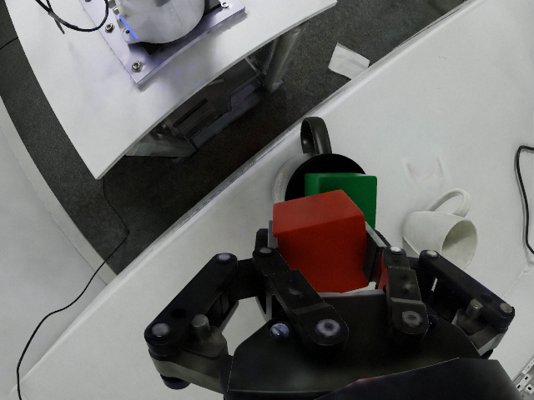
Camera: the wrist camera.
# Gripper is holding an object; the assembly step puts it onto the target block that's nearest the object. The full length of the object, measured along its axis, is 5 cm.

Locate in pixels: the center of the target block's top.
[349, 208]

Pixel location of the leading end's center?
[313, 227]

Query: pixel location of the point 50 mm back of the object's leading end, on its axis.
[325, 263]

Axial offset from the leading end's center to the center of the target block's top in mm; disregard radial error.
11 mm

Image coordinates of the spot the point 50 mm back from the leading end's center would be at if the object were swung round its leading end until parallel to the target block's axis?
[337, 250]

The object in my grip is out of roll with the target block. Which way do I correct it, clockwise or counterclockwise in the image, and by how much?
Clockwise, by 12°.

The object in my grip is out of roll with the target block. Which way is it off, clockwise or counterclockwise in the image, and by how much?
Counterclockwise, by 12°.

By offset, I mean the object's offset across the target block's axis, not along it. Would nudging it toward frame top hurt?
No

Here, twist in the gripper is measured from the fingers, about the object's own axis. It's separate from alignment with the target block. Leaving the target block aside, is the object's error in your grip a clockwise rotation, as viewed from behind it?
No

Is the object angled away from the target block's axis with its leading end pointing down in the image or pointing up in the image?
up

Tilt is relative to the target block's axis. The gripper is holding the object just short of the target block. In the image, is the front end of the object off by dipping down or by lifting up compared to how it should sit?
up

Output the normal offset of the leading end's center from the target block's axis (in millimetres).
34 mm
